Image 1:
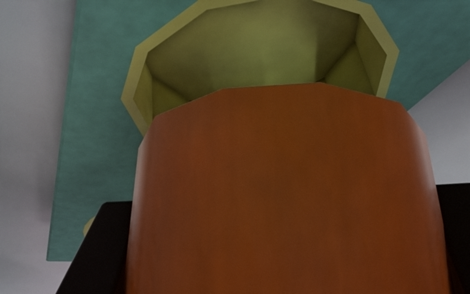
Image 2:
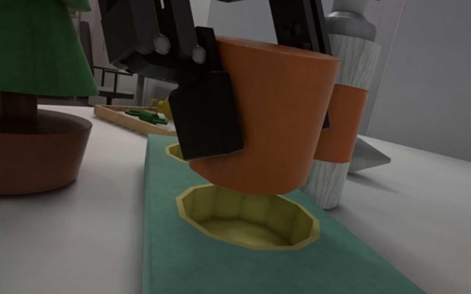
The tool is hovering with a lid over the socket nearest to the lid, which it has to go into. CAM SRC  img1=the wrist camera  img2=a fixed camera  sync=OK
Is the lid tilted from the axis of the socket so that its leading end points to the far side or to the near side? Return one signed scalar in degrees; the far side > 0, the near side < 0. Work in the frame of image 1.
-6
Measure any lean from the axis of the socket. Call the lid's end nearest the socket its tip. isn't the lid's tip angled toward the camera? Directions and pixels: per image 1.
yes
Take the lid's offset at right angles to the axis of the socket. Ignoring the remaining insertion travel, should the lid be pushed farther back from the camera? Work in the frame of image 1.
Yes.
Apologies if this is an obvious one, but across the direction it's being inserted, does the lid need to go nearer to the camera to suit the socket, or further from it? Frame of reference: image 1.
further
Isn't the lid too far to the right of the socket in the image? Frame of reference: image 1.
Yes
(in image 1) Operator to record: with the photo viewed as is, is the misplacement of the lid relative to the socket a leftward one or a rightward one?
Rightward
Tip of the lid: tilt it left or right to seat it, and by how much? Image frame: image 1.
Left by 8°
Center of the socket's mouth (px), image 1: (260, 98)
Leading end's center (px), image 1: (277, 154)
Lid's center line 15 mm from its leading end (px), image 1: (281, 250)
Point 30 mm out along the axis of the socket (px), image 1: (289, 253)
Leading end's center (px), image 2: (247, 162)
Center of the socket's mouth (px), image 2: (248, 209)
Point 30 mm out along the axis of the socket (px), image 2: (264, 126)
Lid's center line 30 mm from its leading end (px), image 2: (263, 78)
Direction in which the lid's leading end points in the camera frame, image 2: [-0.16, 0.91, 0.38]
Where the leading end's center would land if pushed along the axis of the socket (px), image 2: (239, 203)
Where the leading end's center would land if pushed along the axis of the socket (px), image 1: (262, 79)
